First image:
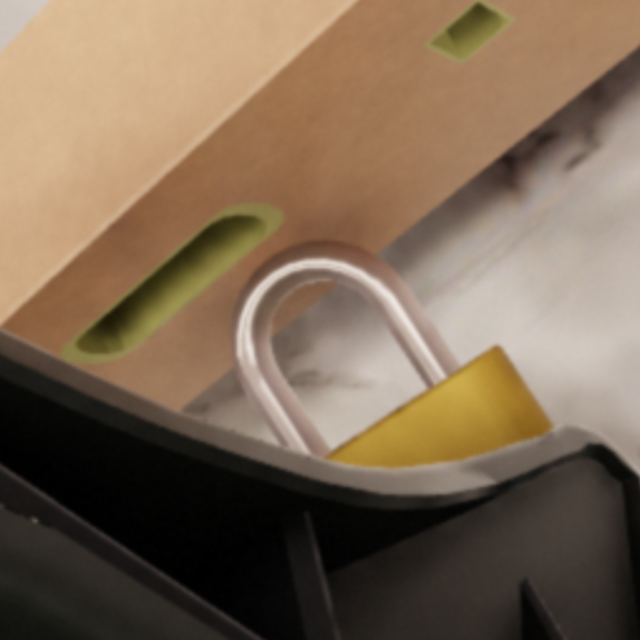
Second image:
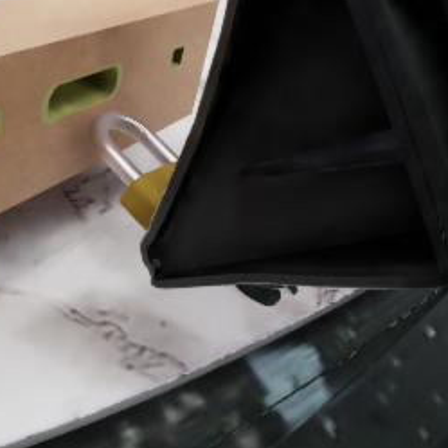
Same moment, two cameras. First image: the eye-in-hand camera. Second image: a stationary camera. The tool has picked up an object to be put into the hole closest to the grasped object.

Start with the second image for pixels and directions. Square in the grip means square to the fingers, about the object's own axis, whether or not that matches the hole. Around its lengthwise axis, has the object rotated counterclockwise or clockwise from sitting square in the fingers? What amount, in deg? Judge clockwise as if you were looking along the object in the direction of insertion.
clockwise, 9°

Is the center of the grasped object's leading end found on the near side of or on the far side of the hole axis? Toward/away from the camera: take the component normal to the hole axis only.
far side

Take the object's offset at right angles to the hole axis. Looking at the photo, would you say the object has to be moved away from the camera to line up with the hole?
No

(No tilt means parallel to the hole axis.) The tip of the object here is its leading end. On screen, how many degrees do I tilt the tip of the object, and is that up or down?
19°, down

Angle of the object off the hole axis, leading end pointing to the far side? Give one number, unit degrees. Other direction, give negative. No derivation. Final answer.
-8

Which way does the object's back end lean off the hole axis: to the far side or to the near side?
far side

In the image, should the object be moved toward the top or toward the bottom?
Top

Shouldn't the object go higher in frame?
Yes

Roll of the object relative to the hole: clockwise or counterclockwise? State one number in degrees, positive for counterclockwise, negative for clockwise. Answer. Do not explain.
-7
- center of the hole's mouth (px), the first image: (170, 287)
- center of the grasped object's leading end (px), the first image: (270, 256)
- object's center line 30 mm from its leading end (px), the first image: (404, 459)
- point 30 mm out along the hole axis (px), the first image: (264, 507)
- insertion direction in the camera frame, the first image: [-0.43, -0.83, 0.35]
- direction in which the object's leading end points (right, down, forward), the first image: [-0.55, -0.83, 0.01]
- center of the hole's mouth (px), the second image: (84, 91)
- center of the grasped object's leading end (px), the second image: (100, 114)
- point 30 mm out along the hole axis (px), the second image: (181, 137)
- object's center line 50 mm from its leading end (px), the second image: (227, 244)
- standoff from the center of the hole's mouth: 0 mm
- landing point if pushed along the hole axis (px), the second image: (99, 113)
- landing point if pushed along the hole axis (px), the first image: (269, 255)
